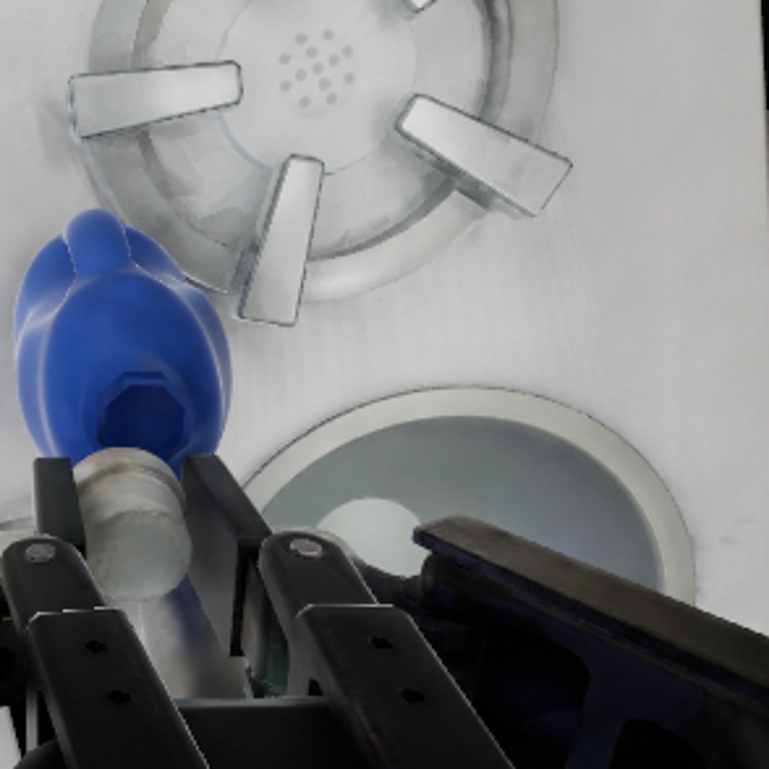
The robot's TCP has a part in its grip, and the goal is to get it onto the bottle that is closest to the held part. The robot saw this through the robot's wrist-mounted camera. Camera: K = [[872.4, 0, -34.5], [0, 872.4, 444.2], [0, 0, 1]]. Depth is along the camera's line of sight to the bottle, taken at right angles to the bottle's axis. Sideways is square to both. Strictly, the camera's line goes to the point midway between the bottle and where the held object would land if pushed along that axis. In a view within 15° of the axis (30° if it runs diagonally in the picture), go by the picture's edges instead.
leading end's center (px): [119, 503]
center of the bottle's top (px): [144, 423]
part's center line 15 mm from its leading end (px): [130, 535]
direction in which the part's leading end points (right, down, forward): [0.02, -0.34, 0.94]
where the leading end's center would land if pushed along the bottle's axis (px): [117, 497]
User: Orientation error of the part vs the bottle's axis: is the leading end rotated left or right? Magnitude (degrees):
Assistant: 1° left
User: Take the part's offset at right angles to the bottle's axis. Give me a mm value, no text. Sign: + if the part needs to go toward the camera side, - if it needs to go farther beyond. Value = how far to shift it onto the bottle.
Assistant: 12.7
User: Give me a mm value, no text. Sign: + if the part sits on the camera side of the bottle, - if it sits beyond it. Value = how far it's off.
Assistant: -12.7
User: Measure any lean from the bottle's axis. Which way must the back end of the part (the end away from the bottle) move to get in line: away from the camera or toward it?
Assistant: Toward it
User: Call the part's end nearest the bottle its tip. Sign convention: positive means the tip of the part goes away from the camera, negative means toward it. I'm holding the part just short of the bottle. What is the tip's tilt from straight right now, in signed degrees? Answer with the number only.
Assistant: -6
